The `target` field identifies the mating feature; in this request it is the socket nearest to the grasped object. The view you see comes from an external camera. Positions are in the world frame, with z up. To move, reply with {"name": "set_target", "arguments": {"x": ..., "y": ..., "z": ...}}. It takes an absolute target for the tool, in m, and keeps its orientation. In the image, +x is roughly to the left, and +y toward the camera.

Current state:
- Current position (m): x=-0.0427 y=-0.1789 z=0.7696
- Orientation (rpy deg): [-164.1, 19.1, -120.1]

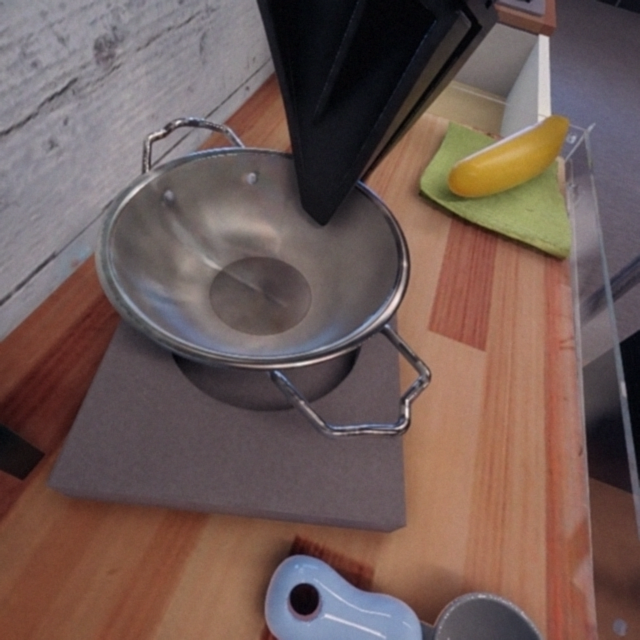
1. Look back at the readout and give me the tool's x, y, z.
x=-0.0427 y=-0.1789 z=0.7696
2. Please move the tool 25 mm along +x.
{"name": "set_target", "arguments": {"x": -0.0177, "y": -0.1789, "z": 0.7696}}
